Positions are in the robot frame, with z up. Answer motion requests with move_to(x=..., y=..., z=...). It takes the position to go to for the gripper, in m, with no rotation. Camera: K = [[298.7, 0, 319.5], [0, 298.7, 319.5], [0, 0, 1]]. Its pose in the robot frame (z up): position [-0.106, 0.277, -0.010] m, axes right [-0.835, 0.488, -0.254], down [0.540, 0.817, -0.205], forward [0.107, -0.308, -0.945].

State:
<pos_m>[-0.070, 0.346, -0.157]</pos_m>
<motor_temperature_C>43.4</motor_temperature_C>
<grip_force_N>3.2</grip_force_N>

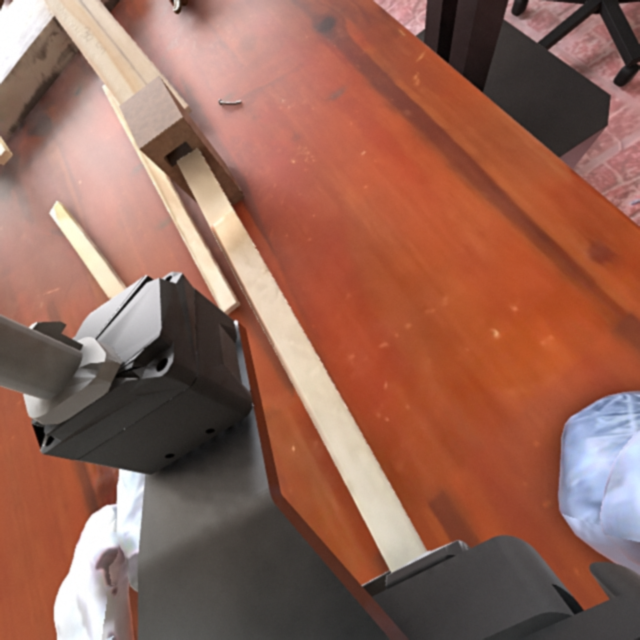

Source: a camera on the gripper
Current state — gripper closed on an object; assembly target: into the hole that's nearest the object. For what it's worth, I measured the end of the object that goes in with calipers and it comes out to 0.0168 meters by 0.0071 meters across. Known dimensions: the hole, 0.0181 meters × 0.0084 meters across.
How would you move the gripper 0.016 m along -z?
move_to(x=-0.070, y=0.346, z=-0.173)
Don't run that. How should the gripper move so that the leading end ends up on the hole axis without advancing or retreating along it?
move_to(x=-0.066, y=0.346, z=-0.152)
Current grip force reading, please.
3.2 N
